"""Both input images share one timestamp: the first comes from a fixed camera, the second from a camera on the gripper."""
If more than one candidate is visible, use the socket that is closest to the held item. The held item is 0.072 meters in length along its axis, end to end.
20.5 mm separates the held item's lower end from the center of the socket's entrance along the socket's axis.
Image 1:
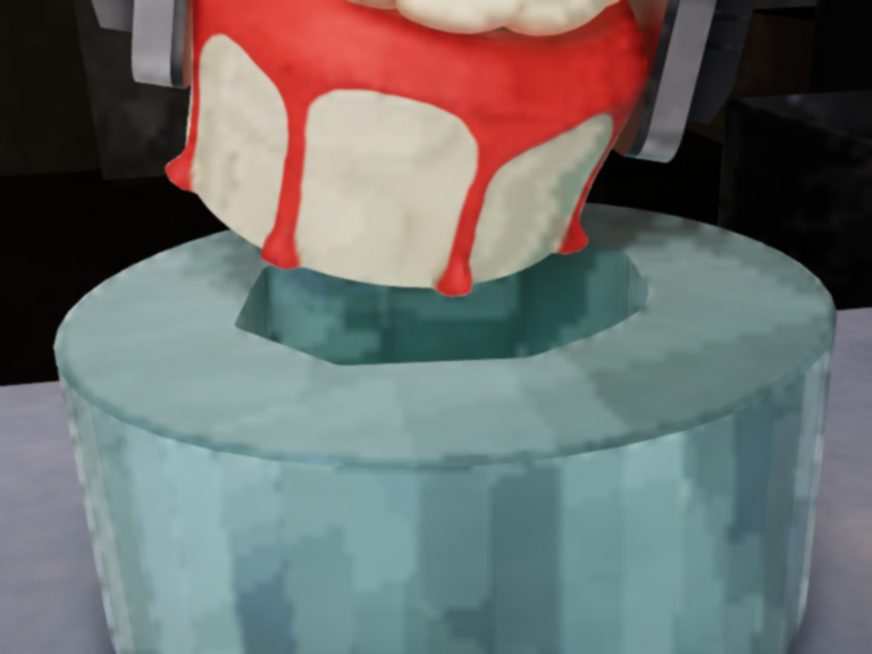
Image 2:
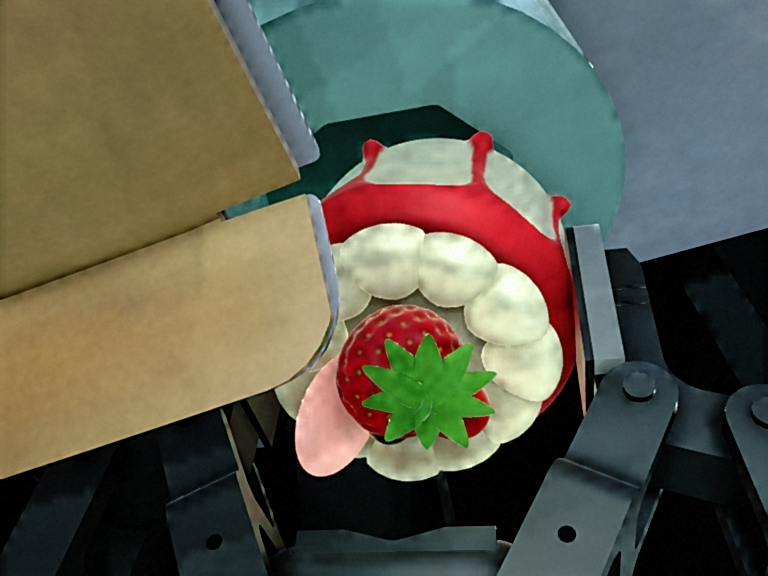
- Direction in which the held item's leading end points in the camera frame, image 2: [0.14, -0.48, 0.87]
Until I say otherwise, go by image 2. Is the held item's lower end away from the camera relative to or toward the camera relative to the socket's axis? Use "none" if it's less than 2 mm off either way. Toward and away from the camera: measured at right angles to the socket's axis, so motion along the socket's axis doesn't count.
none
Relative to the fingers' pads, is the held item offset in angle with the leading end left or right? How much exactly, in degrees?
Right, 1 degree
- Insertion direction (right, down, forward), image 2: [-0.13, -0.69, 0.71]
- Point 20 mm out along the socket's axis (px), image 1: (437, 167)
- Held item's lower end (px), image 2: (433, 268)
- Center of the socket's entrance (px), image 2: (390, 226)
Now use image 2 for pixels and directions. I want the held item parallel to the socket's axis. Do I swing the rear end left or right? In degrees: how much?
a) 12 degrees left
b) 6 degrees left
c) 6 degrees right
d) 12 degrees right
d
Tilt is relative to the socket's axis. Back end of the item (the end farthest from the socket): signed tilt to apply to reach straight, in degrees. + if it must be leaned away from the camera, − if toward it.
18°
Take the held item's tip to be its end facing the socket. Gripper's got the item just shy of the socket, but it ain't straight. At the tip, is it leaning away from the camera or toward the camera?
Away
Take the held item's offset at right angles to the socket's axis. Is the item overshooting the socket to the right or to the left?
right
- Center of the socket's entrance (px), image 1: (442, 284)
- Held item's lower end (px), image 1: (388, 169)
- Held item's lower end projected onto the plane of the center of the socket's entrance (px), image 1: (395, 289)
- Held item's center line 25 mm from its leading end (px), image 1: (417, 21)
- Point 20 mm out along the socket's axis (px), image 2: (401, 278)
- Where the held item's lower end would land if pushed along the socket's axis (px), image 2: (419, 215)
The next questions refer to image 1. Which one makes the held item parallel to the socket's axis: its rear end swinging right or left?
Left
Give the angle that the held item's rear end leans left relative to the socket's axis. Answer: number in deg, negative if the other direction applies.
-13
